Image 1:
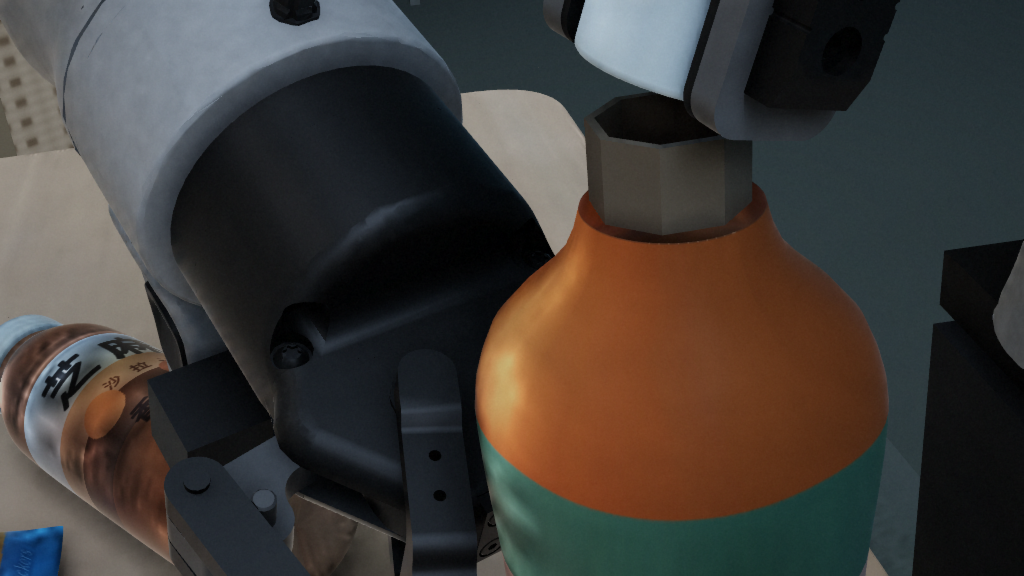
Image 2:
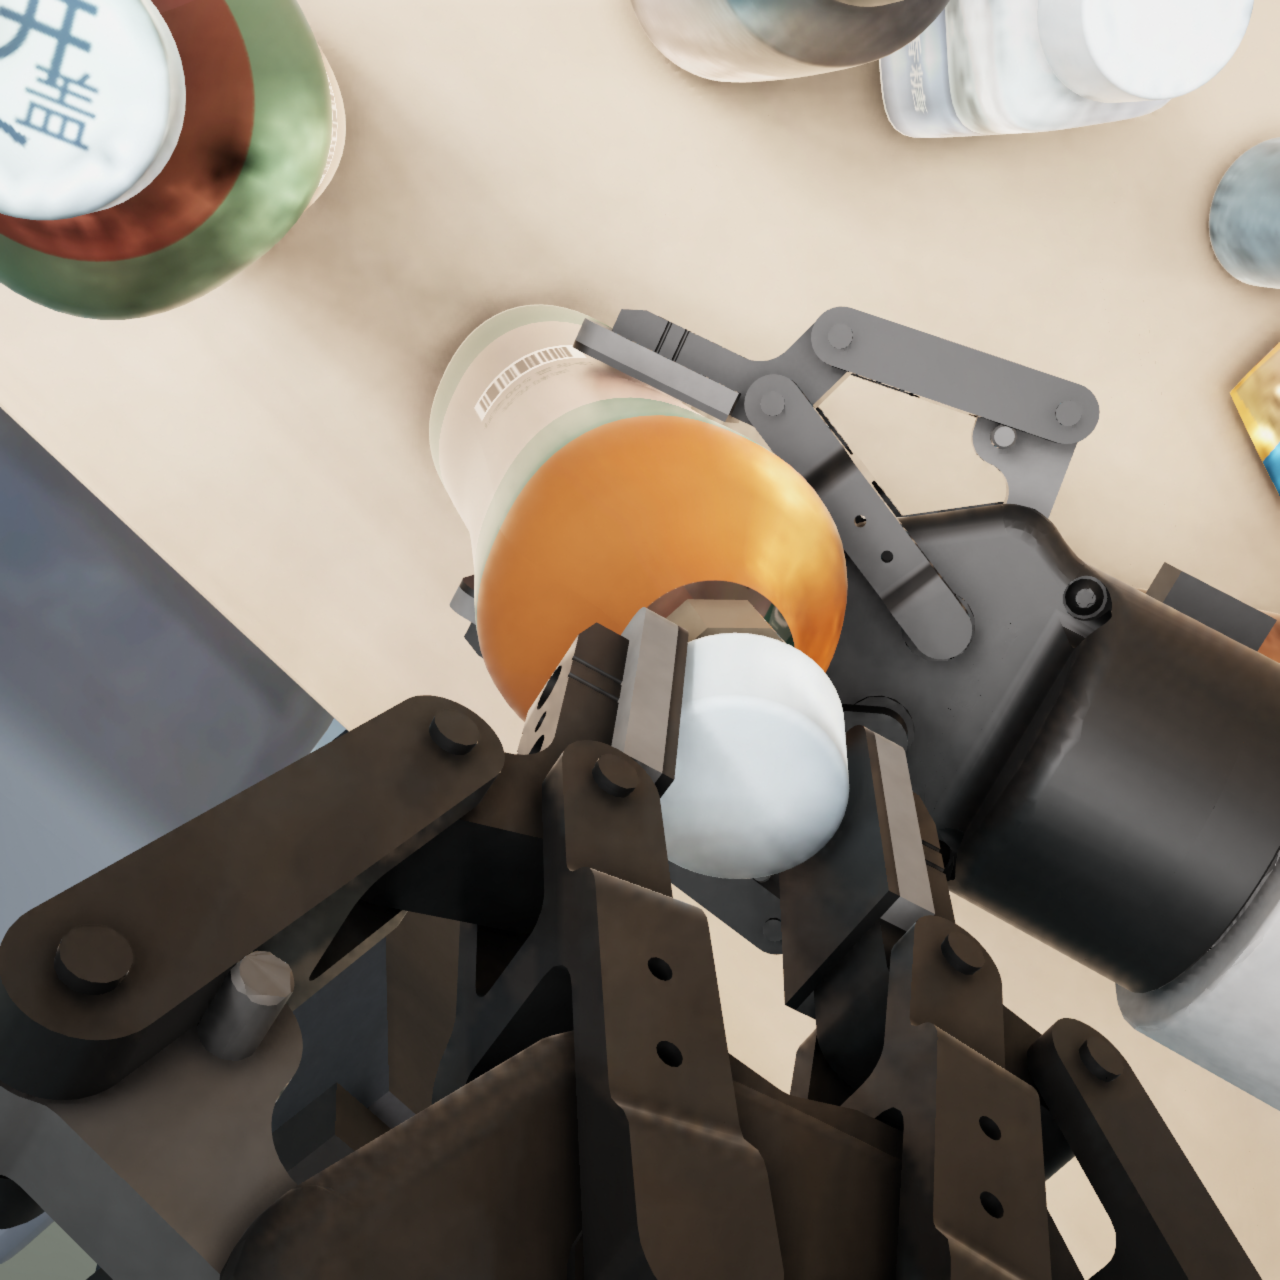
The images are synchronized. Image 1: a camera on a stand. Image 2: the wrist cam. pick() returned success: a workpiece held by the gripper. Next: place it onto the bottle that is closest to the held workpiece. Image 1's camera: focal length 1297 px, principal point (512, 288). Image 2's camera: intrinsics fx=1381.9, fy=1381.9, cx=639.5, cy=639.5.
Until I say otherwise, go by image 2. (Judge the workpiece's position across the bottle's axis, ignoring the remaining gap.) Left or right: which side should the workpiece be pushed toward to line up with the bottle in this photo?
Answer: right
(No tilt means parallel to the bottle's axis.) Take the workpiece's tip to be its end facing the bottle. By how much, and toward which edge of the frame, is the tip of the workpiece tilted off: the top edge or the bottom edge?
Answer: 11.5° toward the top edge
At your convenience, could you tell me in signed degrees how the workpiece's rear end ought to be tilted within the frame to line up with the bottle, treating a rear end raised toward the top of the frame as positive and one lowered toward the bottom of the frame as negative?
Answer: +11.5°
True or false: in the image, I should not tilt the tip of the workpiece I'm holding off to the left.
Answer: False
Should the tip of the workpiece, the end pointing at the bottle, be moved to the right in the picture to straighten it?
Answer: No
